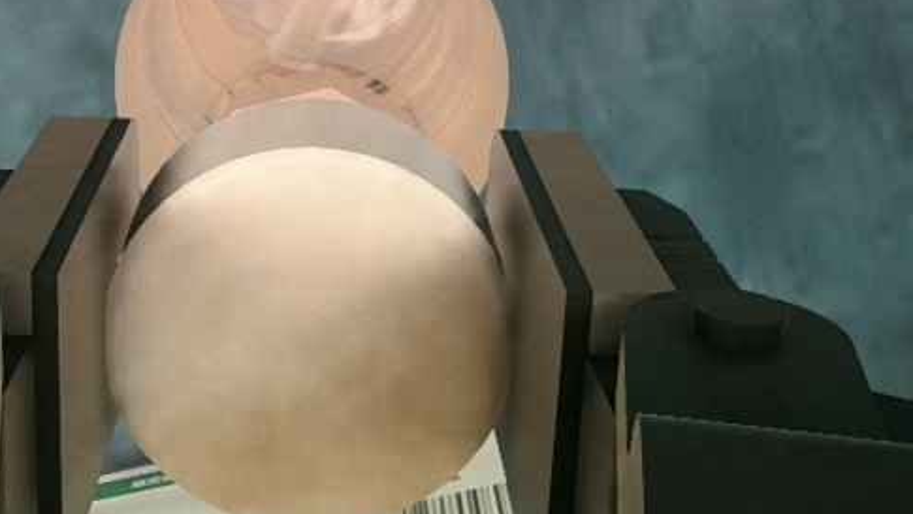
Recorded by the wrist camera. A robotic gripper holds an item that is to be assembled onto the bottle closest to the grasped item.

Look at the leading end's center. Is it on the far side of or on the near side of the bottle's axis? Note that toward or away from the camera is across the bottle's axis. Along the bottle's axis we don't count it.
near side
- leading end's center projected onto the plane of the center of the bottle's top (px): (310, 196)
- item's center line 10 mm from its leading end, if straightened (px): (309, 321)
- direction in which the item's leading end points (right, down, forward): [0.03, -0.28, 0.96]
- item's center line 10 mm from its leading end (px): (309, 328)
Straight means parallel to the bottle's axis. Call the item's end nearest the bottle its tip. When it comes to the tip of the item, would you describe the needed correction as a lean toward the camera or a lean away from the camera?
Away
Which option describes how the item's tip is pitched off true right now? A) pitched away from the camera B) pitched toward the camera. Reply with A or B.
B
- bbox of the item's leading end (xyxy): [125, 99, 497, 445]
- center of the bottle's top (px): (310, 212)
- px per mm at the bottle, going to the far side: 9.9
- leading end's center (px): (309, 278)
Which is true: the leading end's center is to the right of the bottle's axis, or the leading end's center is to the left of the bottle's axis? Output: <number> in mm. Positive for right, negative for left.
0
